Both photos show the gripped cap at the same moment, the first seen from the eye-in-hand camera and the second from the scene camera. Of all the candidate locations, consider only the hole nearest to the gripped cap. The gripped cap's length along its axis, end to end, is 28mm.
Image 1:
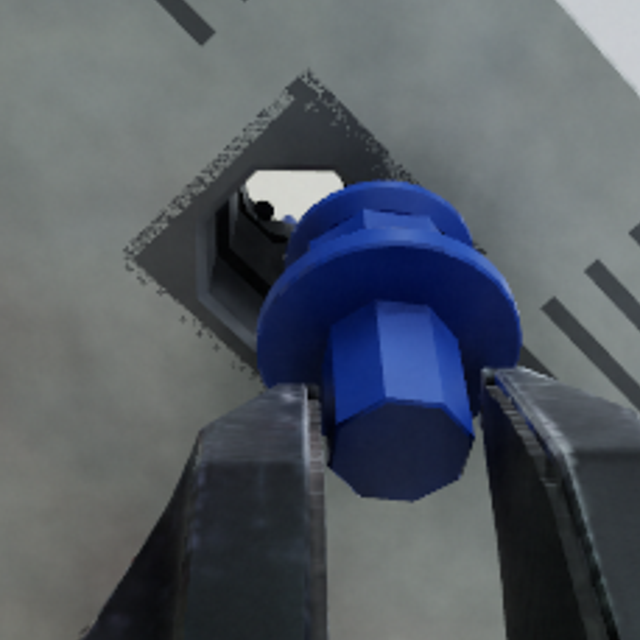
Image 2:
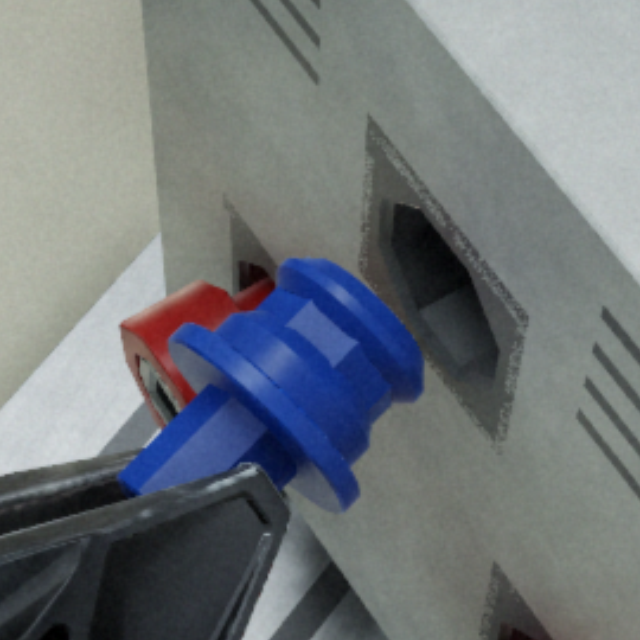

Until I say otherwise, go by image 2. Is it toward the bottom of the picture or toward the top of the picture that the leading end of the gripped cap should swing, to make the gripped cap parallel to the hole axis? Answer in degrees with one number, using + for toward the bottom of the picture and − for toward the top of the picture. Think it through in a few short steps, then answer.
Leading end at x=367, y=312
20 mm back along its center line: x=219, y=462
If it were straight, that would be at x=185, y=412
The difference has a component of 61.0 px toward the bottom of the picture
At about 10.84 px/mm, that's 61.0 / 10.84 = 5.6 mm
Its back end leans asin(5.6 / 20) = 16° that way, so its leading end points toward the top of the picture
=> 16
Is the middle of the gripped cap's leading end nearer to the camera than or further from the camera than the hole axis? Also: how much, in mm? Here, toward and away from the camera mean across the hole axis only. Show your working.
Image 2: leading end at x=367, y=312, hole at x=438, y=293
Image 1: leading end at x=377, y=250, hole at x=294, y=259
Let g be the gap along the axis, d the offset away from image 2's camera, and s the offset downward in image 2
s ≈ -1.6 mm
In image 2 it looks 6.7 mm out along the axis: 0.94 g + 0.34 d = 6.7
In image 1 it looks 7.9 mm across the axis (right is positive): -0.93 d + 0.37 s = 7.9
Solving: g = 10.4 mm, d = -9.1 mm
=> 9.1 mm nearer
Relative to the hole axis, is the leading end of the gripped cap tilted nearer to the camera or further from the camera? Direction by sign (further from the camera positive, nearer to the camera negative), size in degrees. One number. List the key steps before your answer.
If it were straight, the gripped cap would be seen about 72° from end-on
It's seen about 77° from end-on
Its back end leans 77 - 72 = 5° further from the camera, so its leading end points nearer to the camera
=> -5
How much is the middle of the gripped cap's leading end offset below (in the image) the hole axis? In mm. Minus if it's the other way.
-1.6
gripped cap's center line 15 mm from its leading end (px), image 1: x=388, y=349
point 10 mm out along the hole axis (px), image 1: x=293, y=292
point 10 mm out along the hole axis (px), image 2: x=353, y=339
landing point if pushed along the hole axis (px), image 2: x=459, y=263
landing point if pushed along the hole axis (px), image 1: x=372, y=218
